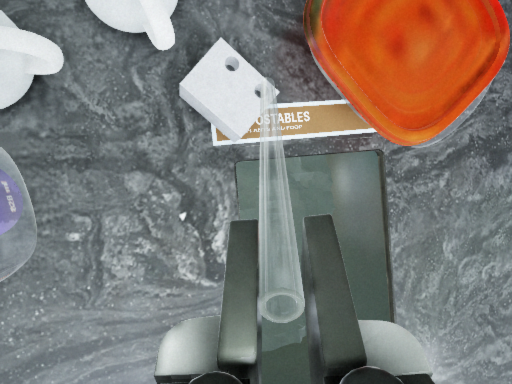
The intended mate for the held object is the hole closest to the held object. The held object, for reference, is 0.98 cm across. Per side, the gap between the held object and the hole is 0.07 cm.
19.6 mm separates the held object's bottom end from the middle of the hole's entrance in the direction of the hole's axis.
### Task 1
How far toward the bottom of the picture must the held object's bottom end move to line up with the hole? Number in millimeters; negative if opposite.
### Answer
-0.2
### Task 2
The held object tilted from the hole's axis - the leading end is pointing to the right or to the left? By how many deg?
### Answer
11.7° right
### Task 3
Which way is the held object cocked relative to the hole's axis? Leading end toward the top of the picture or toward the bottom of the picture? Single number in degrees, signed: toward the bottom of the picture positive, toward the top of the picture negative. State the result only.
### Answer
-27.7
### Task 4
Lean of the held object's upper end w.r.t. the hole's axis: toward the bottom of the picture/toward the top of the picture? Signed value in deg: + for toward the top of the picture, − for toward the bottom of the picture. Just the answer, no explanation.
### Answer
-27.7
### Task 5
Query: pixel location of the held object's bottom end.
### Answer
(267, 84)
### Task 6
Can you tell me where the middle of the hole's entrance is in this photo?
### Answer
(261, 90)
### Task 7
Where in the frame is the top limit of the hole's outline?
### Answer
(261, 83)
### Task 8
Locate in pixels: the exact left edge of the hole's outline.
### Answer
(254, 90)
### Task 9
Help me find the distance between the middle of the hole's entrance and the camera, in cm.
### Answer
28.5 cm
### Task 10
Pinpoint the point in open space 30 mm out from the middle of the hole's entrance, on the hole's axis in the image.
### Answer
(271, 79)
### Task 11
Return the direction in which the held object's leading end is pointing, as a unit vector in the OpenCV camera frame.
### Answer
[0.01, -0.49, 0.87]
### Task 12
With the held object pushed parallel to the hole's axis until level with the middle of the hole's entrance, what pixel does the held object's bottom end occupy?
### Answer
(261, 91)
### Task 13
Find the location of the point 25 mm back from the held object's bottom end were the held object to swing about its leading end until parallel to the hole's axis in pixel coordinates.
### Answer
(276, 73)
